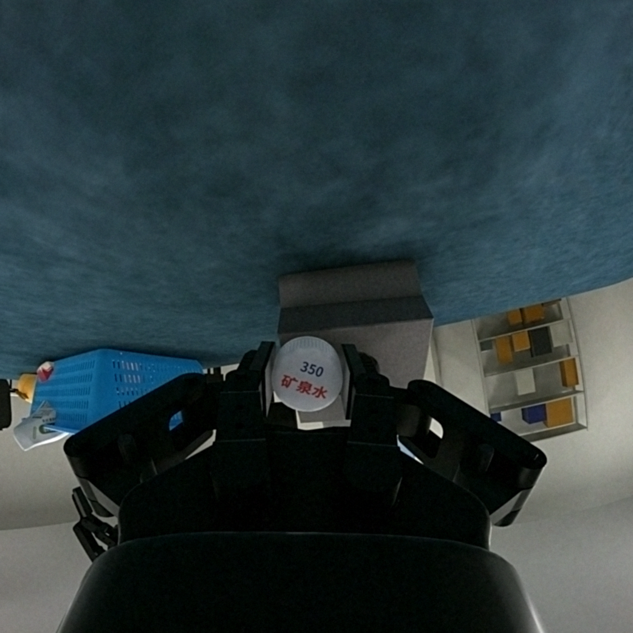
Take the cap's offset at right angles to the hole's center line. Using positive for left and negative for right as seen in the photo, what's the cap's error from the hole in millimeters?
+21.7 mm
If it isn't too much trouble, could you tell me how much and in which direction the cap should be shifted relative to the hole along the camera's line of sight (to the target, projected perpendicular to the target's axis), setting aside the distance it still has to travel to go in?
23.9 mm away from the camera
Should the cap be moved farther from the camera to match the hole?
Yes
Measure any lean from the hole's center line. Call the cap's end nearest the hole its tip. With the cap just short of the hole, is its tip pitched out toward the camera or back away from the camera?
Back away from the camera
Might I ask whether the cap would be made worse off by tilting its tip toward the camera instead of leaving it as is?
No
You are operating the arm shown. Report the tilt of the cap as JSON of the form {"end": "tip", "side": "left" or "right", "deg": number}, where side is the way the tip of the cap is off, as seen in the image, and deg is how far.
{"end": "tip", "side": "left", "deg": 2}
